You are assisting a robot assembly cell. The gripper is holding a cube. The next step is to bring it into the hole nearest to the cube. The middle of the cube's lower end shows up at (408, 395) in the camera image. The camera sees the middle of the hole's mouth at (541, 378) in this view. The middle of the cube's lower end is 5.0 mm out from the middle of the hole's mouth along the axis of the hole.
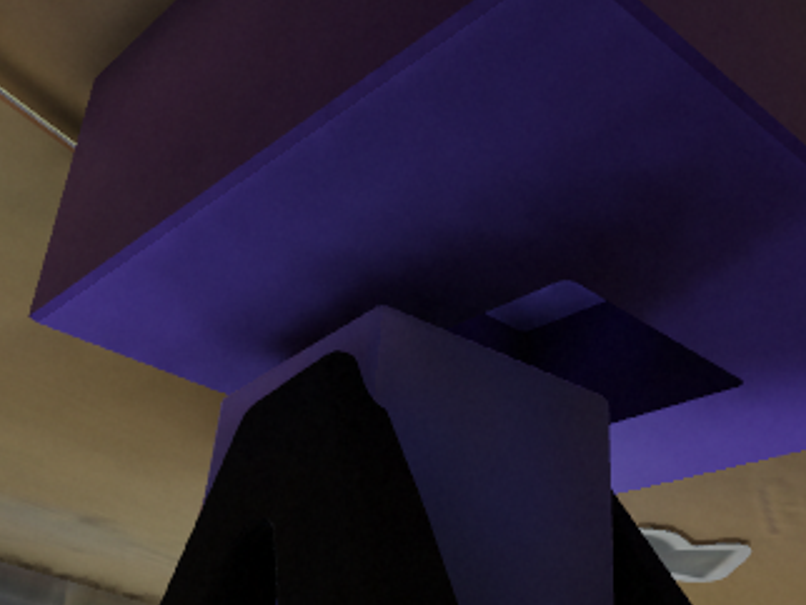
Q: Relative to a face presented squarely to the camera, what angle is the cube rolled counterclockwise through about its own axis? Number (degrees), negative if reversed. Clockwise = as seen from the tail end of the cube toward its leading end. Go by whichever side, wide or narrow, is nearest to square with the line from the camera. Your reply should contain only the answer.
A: -34.7
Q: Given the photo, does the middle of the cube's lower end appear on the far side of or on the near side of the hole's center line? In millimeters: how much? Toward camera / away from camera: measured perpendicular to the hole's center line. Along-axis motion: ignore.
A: 5.6 mm to the near side
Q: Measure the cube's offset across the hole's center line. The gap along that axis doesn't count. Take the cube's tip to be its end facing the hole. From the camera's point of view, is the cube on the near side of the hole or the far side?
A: The near side.
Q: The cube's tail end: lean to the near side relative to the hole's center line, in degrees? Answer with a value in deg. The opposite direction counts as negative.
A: -0.1
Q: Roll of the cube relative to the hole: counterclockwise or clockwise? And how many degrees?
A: 6.4° counterclockwise
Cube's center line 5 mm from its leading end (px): (404, 441)
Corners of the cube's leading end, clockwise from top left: (219, 394), (380, 297), (614, 395), (428, 464)
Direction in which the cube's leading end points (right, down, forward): [0.09, -0.86, 0.50]
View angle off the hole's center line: 65.3°
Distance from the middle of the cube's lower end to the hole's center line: 15.0 mm
